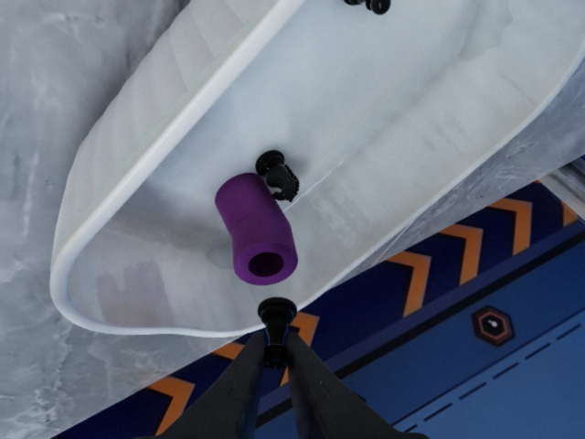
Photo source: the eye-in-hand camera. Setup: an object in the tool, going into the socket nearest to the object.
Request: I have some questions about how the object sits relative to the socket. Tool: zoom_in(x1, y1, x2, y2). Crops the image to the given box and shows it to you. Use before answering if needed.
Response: zoom_in(180, 210, 380, 410)
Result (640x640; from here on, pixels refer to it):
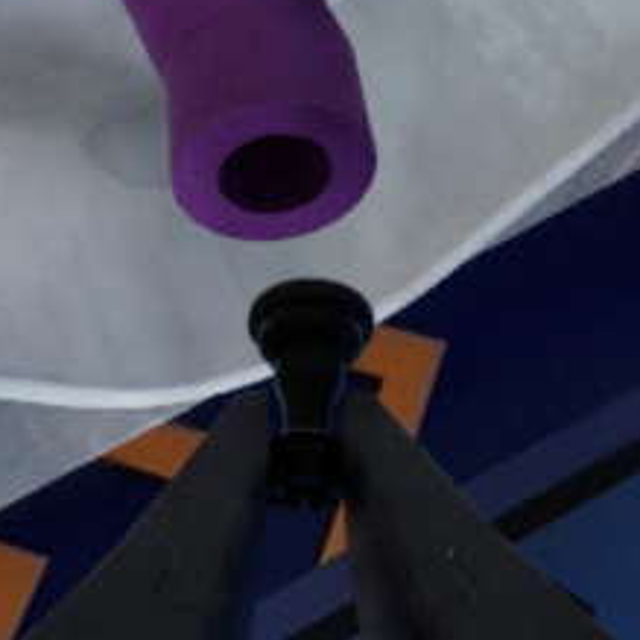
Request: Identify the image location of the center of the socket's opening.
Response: (275, 175)
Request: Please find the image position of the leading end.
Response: (311, 312)
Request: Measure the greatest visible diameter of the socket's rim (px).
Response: 116 px
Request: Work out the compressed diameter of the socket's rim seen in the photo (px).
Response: 78 px
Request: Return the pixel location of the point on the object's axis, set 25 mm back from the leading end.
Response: (306, 473)
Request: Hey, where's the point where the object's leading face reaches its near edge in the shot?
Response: (305, 274)
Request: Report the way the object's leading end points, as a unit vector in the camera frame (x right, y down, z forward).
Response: [0.00, -0.68, 0.73]
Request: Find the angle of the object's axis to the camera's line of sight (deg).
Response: 55 degrees
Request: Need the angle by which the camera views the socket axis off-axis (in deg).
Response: 48 degrees
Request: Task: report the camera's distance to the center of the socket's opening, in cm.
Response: 21.4 cm
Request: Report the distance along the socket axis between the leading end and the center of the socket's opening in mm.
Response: 31 mm
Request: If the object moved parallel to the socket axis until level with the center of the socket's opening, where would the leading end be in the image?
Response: (287, 154)
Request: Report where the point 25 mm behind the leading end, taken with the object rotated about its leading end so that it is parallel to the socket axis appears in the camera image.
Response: (335, 468)
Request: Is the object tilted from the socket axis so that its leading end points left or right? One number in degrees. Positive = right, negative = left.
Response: +9
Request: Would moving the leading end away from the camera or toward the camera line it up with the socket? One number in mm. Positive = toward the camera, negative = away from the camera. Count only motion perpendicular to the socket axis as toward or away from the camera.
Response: -4
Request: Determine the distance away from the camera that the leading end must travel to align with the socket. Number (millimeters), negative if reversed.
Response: +4
